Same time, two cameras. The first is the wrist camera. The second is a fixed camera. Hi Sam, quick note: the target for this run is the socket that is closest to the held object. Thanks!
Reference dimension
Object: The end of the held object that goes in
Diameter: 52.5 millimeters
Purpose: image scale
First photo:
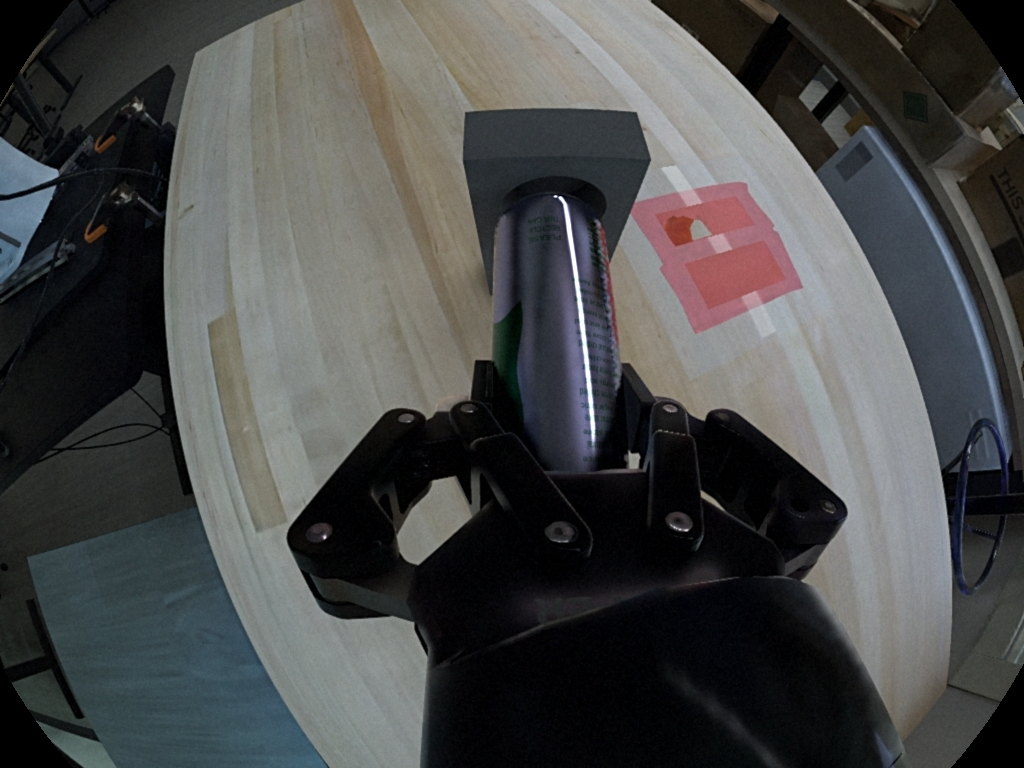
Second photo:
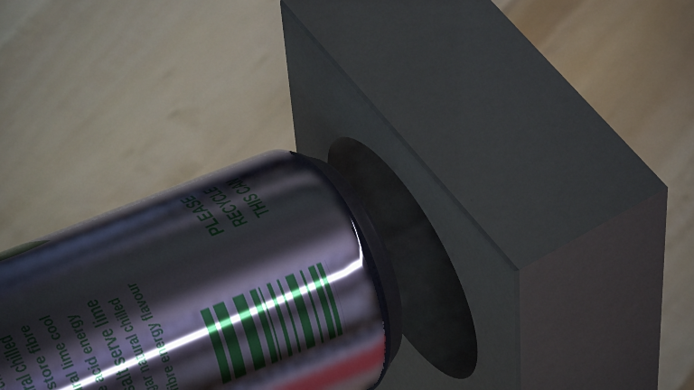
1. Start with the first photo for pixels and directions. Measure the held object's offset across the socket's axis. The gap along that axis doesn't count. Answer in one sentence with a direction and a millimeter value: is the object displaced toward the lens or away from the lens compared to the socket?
It is displaced 3.7 mm toward the lens.
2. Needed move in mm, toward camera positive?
-3.7 mm
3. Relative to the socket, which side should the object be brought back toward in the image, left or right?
Right
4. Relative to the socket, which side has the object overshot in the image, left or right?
Left
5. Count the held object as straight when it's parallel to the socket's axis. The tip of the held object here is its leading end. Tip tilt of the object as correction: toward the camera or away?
As correction, the tip should be tilted 9° toward the camera.
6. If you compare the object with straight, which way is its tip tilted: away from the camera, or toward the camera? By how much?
Away from the camera, 9 degrees
